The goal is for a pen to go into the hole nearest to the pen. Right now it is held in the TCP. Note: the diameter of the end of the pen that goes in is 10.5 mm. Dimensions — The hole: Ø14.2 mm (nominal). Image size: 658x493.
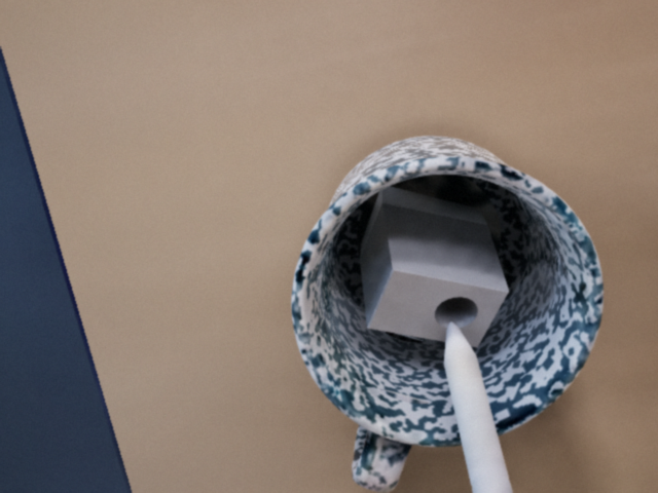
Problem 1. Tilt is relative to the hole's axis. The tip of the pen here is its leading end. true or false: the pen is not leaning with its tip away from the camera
true
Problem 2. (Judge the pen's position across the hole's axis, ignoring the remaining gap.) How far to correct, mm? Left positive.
-2 mm
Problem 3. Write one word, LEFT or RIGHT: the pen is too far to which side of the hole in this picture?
LEFT
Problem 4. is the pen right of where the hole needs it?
no
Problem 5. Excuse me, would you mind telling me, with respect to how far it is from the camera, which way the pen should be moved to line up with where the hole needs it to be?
Nearer the camera
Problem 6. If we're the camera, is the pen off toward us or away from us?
away from us
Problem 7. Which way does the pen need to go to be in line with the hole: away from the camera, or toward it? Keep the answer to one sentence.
It needs to go toward the camera.
